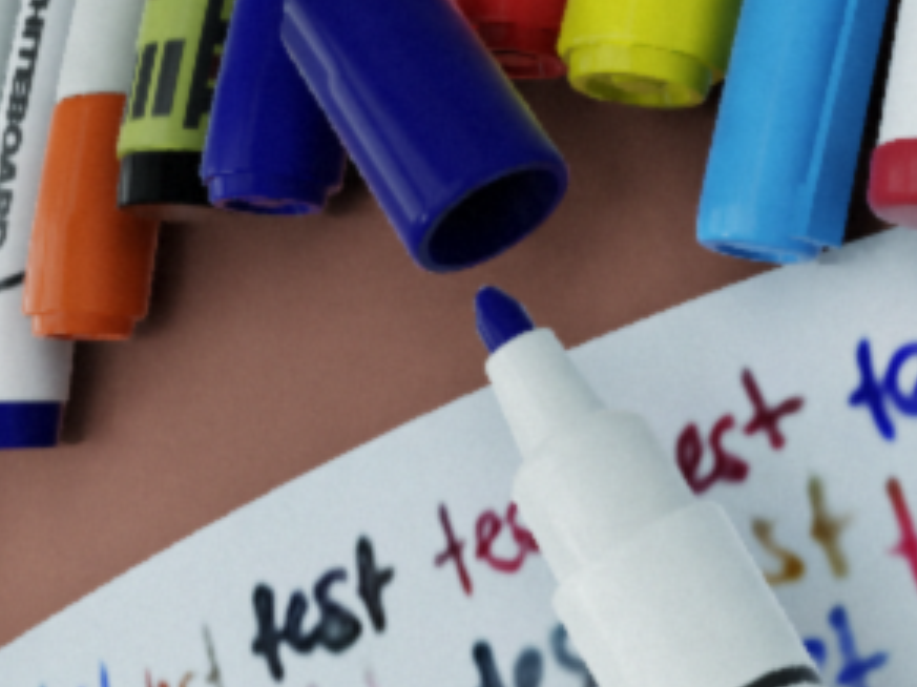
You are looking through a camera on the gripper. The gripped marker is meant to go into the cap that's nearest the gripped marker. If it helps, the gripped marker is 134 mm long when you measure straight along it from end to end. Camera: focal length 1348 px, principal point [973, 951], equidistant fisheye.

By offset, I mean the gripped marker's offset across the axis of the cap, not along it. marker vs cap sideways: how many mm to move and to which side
4.0 mm, right

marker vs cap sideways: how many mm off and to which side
4.0 mm, left

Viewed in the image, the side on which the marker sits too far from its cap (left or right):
Left

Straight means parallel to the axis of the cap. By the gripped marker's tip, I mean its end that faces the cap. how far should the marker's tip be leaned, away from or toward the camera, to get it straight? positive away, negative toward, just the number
+3°

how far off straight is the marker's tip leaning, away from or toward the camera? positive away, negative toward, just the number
-3°

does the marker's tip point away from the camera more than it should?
no

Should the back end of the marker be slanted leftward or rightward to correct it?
It should be slanted rightward.

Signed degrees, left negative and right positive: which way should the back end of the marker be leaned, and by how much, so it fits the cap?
+2°

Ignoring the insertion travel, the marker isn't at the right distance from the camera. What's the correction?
Move it farther from the camera.

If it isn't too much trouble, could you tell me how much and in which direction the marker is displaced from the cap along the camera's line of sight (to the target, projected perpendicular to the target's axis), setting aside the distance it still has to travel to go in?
8.6 mm toward the camera

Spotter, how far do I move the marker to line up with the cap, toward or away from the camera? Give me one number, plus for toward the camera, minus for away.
-8.6 mm
